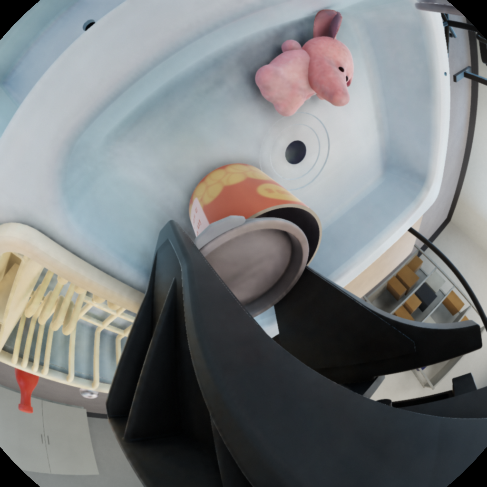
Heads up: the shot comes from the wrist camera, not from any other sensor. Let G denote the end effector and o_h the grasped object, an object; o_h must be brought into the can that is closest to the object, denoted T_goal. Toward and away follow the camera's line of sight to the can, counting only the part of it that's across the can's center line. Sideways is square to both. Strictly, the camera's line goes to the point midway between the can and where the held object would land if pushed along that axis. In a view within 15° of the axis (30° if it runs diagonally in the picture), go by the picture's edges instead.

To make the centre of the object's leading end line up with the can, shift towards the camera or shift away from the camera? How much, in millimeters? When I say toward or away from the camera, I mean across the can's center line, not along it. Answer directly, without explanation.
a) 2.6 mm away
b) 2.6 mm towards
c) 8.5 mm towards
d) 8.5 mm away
d
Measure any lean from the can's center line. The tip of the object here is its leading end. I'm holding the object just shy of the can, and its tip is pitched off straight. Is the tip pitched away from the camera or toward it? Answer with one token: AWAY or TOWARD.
TOWARD
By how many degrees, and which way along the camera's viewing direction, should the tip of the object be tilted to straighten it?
2° away from the camera
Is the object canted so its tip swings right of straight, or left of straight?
Left
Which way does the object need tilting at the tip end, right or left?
Right
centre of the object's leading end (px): x=239, y=272
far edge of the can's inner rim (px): x=283, y=285
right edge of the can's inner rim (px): x=319, y=228
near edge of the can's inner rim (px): x=251, y=218
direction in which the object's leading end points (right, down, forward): [-0.43, -0.60, 0.67]
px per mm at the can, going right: 2.0
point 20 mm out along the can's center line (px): x=291, y=288
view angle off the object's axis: 53 degrees
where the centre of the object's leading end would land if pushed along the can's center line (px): x=236, y=267
